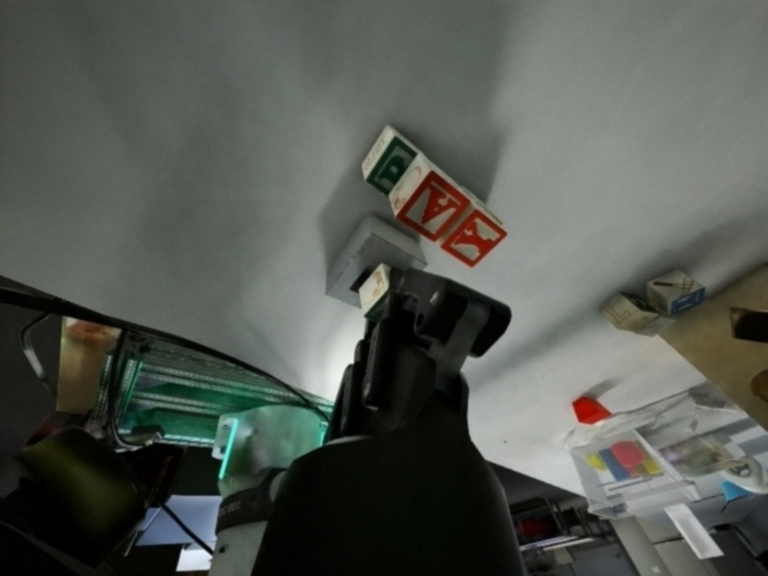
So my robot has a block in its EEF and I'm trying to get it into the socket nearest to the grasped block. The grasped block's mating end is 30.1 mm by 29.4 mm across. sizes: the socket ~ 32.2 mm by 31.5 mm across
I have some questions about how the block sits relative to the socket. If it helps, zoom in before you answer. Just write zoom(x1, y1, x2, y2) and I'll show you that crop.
zoom(300, 210, 450, 360)
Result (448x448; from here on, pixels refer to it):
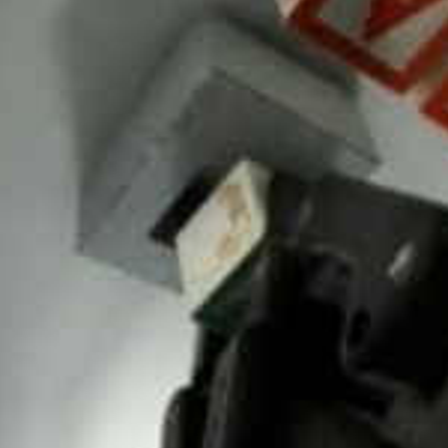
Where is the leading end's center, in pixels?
(253, 221)
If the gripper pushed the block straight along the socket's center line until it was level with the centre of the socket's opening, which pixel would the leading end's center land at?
(252, 214)
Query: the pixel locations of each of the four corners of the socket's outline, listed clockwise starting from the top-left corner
(212, 152), (313, 204), (244, 280), (145, 237)
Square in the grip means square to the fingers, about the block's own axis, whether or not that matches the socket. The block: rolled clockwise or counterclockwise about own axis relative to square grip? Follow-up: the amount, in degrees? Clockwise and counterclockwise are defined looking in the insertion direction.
Clockwise, 11.4°
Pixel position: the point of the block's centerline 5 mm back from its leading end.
(257, 233)
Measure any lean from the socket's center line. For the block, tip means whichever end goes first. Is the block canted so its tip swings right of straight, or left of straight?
Left
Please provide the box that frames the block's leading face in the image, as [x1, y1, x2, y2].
[173, 155, 331, 280]
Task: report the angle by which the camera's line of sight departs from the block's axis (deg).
39.2°
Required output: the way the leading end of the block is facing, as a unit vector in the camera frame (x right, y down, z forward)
[-0.19, -0.61, 0.77]
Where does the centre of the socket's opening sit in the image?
(229, 220)
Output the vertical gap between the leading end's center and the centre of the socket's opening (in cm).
0.3 cm
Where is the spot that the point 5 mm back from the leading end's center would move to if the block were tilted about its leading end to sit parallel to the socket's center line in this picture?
(255, 234)
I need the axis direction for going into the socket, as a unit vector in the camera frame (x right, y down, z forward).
[-0.12, -0.65, 0.75]
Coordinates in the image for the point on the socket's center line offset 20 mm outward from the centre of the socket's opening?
(237, 273)
